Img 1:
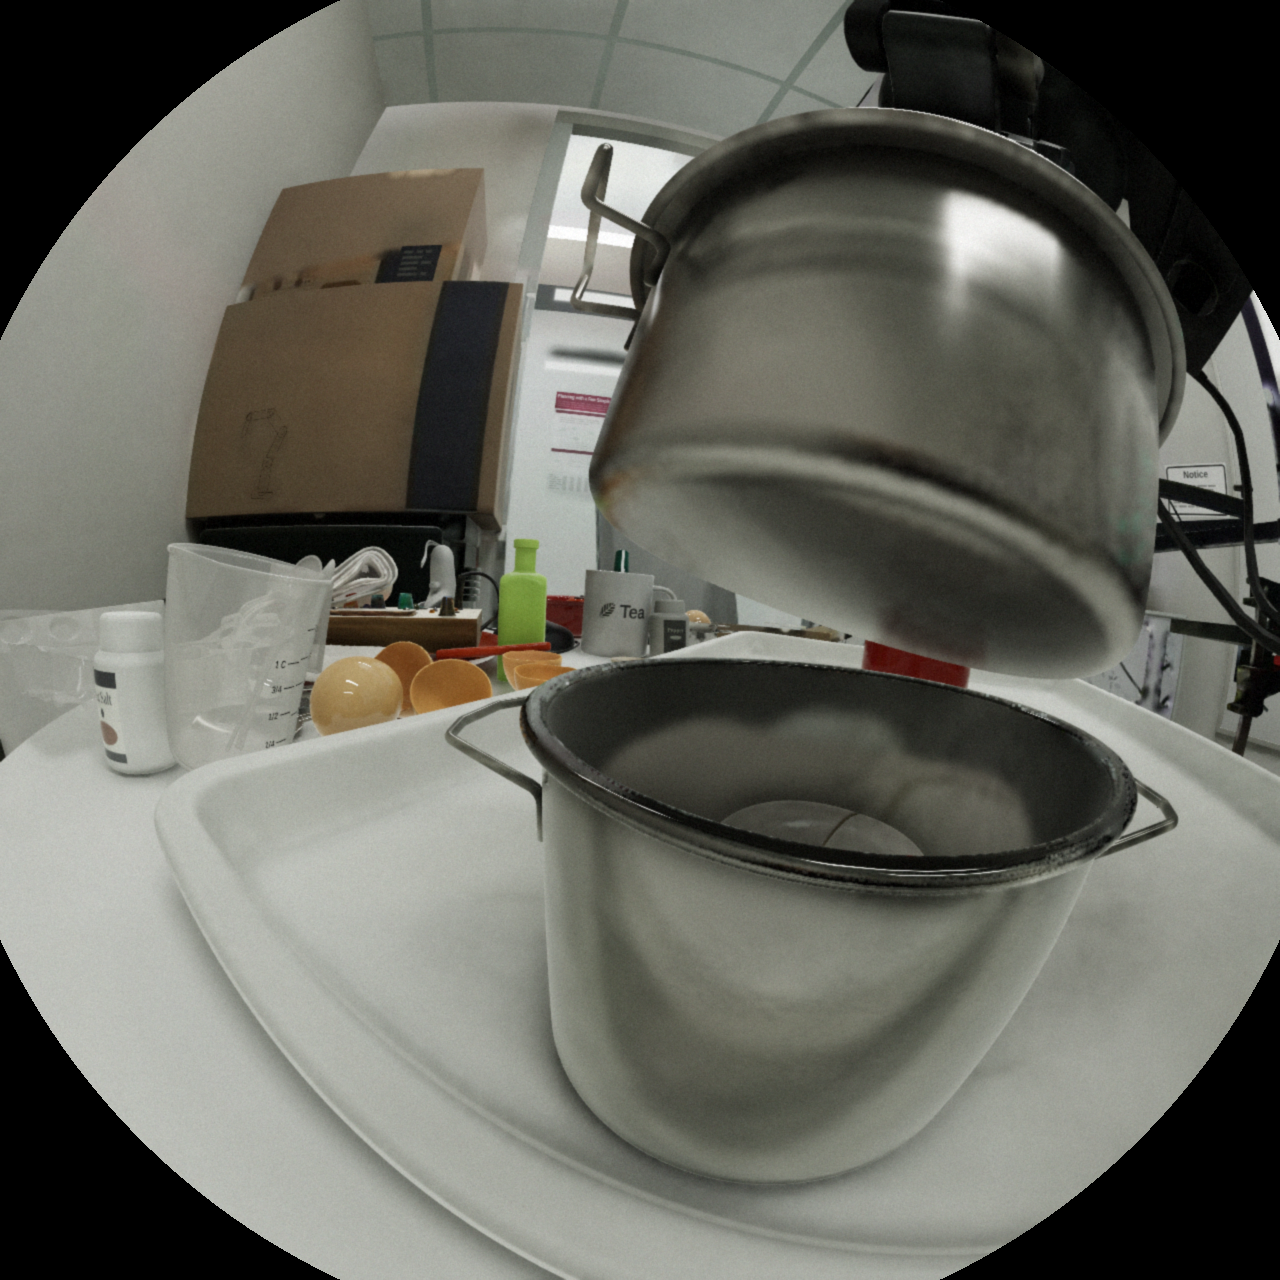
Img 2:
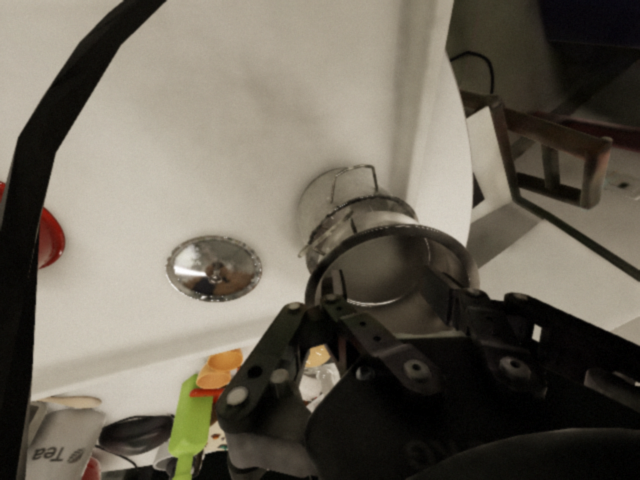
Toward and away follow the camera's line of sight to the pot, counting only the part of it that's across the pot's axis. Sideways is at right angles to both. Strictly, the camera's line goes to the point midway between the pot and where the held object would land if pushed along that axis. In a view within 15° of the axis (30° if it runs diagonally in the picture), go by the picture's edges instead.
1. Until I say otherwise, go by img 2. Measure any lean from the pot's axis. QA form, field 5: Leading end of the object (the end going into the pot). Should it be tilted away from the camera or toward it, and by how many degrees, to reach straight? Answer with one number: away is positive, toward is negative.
-14.8°
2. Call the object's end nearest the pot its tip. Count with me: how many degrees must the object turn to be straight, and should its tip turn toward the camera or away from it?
14.8 degrees, toward the camera.
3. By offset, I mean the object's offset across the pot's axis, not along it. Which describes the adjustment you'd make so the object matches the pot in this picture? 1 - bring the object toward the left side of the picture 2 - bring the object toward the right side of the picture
1
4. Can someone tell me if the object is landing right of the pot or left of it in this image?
It's landing right of it.
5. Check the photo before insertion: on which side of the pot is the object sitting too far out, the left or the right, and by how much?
The right, 1.6 mm
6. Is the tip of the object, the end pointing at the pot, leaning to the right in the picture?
Yes
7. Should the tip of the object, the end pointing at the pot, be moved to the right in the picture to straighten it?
No
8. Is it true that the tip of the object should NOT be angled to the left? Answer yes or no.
no
